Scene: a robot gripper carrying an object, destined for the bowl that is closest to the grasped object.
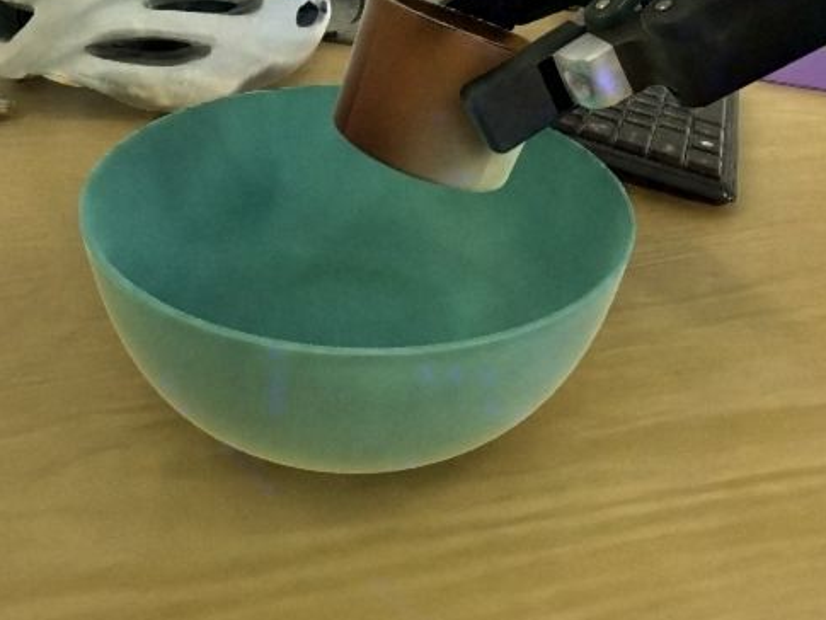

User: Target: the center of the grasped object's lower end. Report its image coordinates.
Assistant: x=417, y=151
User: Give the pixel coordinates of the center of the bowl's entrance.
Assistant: x=364, y=174
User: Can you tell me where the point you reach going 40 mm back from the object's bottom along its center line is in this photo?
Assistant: x=462, y=34
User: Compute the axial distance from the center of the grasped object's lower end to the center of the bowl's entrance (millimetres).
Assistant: 9 mm
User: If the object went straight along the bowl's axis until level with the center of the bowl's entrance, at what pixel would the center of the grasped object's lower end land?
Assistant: x=415, y=177
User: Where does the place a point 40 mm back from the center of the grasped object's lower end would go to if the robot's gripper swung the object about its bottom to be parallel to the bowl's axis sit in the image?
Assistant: x=426, y=30
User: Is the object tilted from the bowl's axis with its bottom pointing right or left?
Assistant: Left
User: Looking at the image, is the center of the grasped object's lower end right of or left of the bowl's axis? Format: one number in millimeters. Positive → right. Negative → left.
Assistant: 17
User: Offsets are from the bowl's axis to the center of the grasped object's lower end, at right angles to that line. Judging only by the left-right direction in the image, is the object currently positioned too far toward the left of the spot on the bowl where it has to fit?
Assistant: No
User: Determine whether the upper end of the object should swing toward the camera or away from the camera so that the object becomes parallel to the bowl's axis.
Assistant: Toward
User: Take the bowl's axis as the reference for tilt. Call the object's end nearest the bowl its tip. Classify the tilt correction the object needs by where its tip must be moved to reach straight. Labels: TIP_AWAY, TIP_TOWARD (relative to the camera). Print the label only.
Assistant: TIP_AWAY
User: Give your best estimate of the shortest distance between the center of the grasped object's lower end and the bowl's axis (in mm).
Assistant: 17 mm
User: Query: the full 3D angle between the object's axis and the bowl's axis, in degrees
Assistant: 18 degrees
